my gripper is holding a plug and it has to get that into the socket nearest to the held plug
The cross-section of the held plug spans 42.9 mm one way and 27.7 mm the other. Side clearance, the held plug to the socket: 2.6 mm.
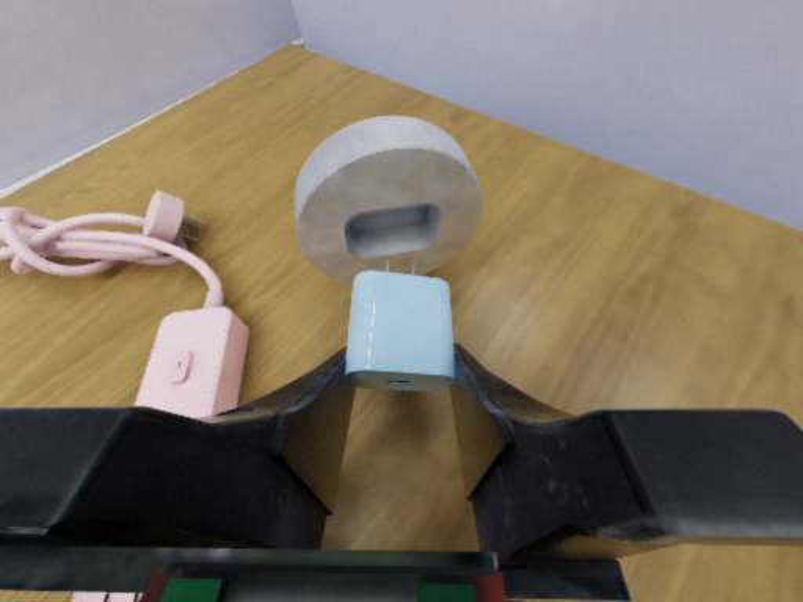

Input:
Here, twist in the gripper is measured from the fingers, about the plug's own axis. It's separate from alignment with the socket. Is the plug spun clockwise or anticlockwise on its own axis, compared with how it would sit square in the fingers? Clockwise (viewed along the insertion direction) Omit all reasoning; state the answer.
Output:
Clockwise

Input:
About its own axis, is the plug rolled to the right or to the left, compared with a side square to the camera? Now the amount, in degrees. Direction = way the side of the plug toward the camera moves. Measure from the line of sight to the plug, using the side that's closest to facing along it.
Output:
11° right

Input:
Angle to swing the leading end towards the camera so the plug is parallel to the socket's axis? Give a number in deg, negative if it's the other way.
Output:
0

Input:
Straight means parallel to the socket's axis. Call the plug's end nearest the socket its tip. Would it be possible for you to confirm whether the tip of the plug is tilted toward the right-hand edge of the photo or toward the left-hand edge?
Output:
It is tilted toward the right-hand edge.

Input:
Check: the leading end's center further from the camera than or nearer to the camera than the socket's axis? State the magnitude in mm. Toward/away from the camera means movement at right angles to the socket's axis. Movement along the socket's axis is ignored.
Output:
2.3 mm further

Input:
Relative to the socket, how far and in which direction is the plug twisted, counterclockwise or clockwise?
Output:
It's twisted 10° clockwise.

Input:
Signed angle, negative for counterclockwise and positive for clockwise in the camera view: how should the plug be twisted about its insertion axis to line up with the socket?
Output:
-10°

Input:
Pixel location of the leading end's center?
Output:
[400, 261]

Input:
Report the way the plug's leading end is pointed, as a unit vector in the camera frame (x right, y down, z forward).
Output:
[0.01, -0.88, 0.48]

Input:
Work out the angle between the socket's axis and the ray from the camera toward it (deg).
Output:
48

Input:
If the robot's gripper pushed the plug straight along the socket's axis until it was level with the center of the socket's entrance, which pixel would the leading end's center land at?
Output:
[393, 236]

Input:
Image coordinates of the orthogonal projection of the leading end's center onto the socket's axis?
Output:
[400, 258]

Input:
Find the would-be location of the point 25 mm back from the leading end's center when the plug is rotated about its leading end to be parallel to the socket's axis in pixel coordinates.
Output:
[412, 305]

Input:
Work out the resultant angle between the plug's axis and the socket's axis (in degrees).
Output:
13
